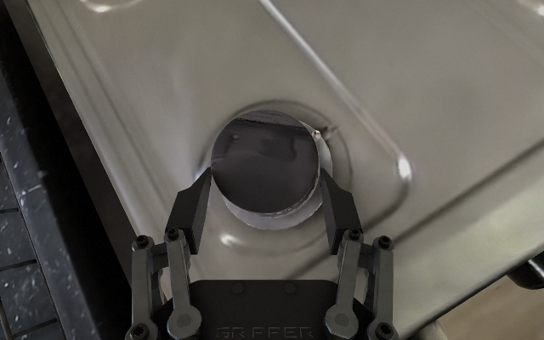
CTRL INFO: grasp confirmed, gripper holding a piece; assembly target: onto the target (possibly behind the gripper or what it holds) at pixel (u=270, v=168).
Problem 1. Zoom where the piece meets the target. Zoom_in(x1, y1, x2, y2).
zoom_in(190, 60, 360, 230)
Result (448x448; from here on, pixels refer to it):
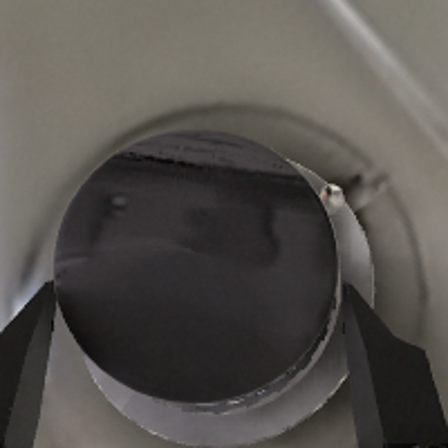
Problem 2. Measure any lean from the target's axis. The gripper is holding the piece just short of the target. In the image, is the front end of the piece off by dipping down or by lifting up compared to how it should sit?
down
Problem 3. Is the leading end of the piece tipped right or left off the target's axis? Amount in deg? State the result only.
left, 15 degrees
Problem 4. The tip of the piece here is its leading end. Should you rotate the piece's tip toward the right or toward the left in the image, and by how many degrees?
Toward the right, 15°
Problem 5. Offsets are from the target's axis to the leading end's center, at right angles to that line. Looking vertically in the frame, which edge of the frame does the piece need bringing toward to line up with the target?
The bottom edge
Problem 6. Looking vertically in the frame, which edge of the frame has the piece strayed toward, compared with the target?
The top edge
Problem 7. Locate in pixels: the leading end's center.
[196, 262]
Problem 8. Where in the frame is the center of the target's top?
[210, 285]
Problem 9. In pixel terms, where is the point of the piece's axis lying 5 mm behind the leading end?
[196, 255]
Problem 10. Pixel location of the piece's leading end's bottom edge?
[196, 405]
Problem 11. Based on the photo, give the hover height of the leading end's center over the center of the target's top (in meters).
0.0109 m
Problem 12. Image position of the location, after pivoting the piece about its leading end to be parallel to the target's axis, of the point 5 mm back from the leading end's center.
[191, 258]
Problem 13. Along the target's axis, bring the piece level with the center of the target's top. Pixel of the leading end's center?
[207, 272]
